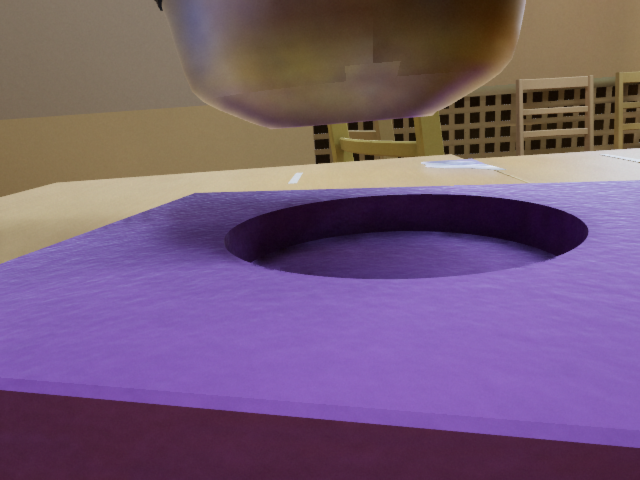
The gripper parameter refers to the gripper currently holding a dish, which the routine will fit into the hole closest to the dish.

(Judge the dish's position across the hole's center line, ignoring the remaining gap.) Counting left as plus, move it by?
-10.7 mm
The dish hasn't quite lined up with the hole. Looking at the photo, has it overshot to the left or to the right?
It has overshot to the left.
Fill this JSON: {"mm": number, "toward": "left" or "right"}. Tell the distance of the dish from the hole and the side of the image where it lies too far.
{"mm": 10.7, "toward": "left"}
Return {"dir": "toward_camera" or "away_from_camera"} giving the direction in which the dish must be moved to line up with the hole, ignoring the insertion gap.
{"dir": "toward_camera"}
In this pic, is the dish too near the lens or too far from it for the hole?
Too far
